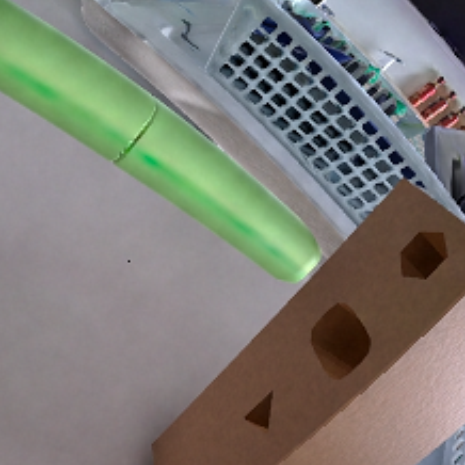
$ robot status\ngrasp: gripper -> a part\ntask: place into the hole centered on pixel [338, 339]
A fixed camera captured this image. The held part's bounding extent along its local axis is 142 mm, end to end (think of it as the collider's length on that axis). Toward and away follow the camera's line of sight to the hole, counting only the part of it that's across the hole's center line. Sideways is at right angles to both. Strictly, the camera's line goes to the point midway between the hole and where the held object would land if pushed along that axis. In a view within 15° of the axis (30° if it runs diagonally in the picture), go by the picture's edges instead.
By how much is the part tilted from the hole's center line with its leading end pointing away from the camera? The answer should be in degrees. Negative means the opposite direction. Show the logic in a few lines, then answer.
If it were straight, the part would be seen about 57° from end-on
It's seen about 54° from end-on
Its tail end leans 57 - 54 = 3° closer to the camera, so its leading end points farther from the camera
Answer: 3
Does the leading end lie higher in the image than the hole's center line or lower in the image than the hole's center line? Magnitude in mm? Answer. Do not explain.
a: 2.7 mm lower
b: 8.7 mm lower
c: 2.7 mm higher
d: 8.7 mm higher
d
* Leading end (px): (298, 256)
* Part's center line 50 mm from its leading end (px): (61, 78)
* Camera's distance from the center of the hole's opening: 10.0 cm
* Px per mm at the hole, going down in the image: 4.8
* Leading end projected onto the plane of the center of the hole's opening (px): (365, 307)
